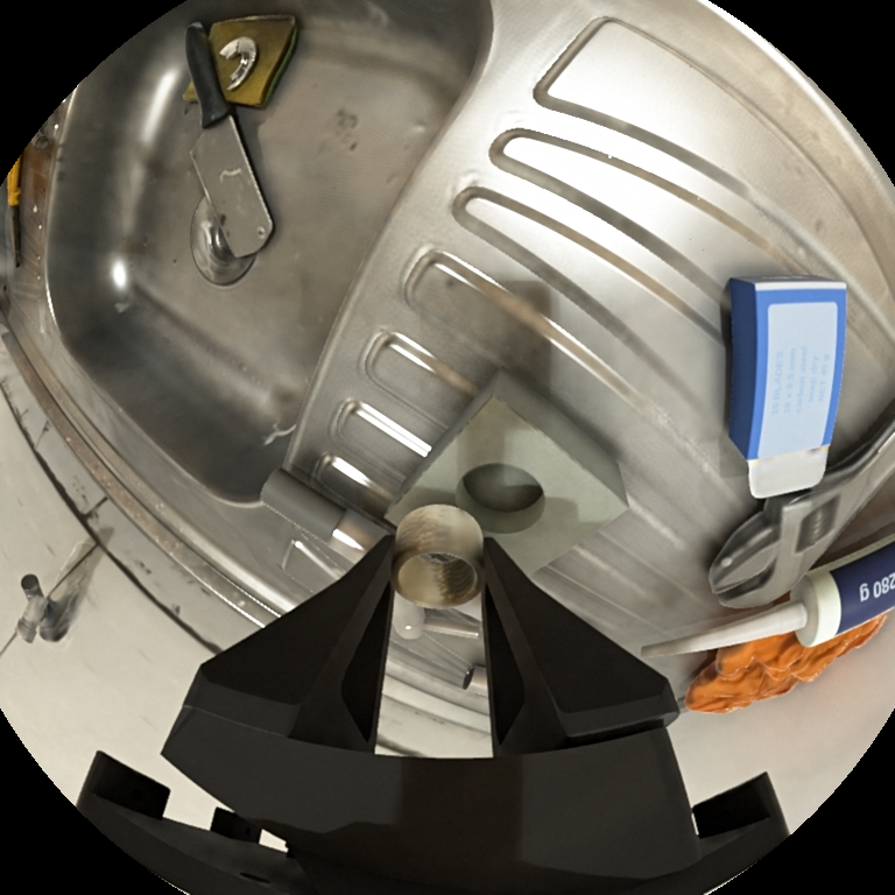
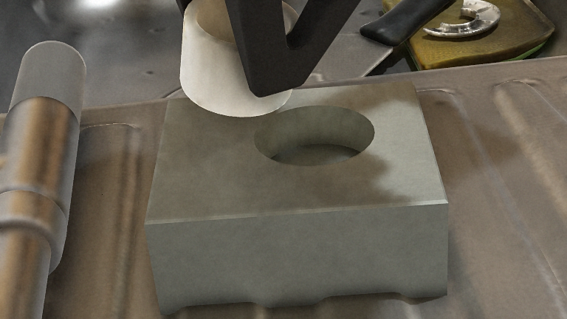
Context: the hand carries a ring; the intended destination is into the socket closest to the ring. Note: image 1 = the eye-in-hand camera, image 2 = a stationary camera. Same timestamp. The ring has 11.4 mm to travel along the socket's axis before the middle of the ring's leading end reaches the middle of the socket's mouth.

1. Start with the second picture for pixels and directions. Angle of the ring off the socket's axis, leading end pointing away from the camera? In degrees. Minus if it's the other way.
9
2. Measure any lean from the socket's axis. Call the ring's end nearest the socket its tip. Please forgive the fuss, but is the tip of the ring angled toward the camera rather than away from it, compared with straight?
No
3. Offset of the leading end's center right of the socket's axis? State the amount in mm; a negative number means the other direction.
-19.0
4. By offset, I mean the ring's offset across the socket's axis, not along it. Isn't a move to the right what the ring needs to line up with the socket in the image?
Yes
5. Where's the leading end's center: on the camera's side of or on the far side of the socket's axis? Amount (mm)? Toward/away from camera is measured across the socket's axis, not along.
far side, 9.8 mm
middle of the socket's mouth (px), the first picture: [499, 501]
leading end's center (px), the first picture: [439, 537]
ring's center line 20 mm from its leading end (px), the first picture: [437, 580]
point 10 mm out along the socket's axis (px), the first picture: [495, 520]
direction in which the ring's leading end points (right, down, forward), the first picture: [0.01, -0.46, 0.89]
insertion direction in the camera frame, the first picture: [0.24, -0.51, 0.82]
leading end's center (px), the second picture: [236, 84]
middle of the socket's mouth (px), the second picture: [313, 134]
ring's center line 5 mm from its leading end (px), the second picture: [237, 68]
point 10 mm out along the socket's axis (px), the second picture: [311, 99]
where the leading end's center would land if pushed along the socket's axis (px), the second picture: [240, 122]
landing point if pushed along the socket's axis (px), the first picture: [447, 515]
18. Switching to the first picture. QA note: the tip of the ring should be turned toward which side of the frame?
Right
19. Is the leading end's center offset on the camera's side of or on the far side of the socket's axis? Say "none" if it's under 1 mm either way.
far side
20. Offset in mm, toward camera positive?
-13.5 mm
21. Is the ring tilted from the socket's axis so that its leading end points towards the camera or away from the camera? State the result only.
away
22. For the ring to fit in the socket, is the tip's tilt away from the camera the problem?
Yes
